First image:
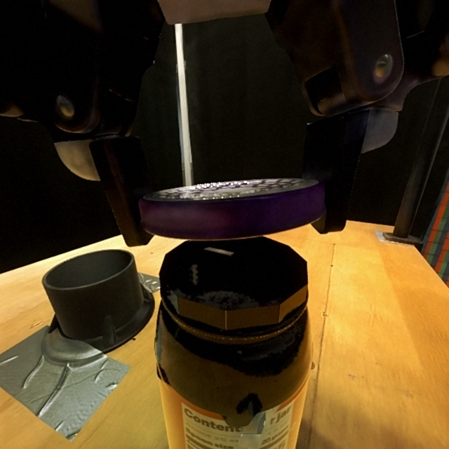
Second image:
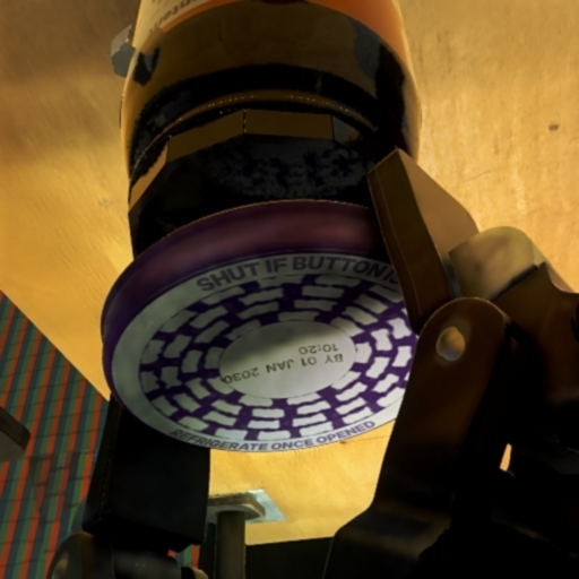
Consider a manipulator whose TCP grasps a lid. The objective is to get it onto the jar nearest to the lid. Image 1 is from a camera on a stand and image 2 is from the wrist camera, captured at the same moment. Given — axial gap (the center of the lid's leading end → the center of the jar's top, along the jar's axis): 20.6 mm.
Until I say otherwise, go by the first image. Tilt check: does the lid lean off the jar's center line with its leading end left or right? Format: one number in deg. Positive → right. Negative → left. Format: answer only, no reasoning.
+5

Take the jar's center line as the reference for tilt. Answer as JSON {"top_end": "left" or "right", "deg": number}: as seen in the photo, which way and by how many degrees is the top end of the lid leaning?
{"top_end": "left", "deg": 5}

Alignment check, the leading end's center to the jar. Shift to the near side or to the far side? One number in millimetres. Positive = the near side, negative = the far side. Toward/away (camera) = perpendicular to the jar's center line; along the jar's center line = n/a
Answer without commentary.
+1.2

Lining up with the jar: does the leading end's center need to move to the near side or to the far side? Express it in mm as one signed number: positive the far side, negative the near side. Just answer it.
-1.2

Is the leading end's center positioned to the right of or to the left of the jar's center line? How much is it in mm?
1.3 mm left

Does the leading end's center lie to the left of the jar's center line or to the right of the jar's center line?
left

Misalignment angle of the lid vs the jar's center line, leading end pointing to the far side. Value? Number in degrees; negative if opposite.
-2
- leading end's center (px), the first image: (230, 210)
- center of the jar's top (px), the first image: (233, 257)
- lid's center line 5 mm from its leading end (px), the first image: (229, 197)
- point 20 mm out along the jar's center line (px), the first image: (234, 212)
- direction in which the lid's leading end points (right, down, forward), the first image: [0.09, 0.96, 0.28]
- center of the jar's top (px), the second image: (273, 248)
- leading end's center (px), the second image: (283, 330)
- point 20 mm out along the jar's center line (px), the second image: (274, 327)
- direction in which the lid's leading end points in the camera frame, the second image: [-0.11, -0.76, 0.64]
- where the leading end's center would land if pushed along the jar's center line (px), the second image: (282, 248)
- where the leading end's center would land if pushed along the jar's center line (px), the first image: (230, 256)
